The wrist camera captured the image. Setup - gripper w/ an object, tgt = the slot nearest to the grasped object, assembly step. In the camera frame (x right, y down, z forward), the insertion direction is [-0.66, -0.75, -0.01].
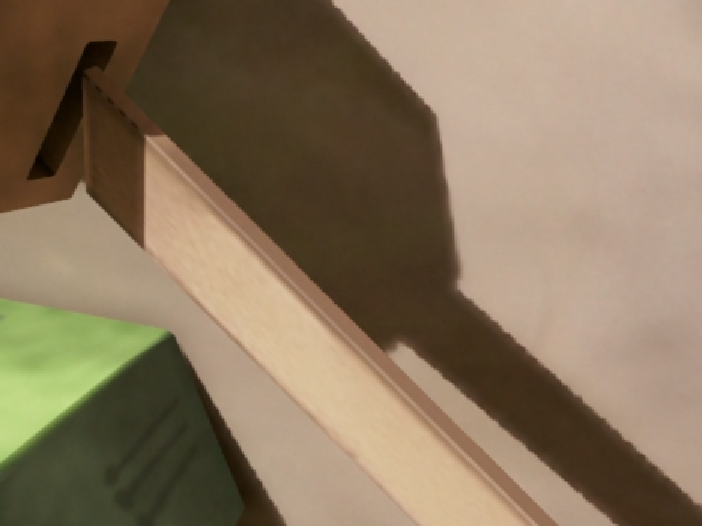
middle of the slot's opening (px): (69, 114)
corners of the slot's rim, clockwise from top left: (87, 41), (119, 40), (54, 176), (24, 181)
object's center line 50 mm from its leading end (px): (419, 462)
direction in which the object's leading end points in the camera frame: [-0.71, -0.70, 0.04]
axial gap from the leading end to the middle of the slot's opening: 3.1 mm
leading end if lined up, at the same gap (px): (88, 135)
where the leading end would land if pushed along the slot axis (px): (71, 111)
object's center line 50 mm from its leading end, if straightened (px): (398, 483)

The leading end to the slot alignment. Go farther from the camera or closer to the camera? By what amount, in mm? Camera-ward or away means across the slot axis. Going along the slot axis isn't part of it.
farther, 0.2 mm

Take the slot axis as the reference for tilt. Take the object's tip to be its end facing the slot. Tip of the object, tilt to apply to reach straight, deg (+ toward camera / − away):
4°

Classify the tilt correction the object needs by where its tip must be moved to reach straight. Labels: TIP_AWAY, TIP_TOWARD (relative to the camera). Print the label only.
TIP_TOWARD

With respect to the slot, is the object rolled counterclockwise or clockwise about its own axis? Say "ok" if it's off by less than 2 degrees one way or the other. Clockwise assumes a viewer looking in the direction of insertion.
counterclockwise

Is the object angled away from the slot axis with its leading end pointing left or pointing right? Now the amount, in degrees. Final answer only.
left, 3 degrees

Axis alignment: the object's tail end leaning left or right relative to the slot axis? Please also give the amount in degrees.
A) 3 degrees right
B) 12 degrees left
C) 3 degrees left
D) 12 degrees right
A
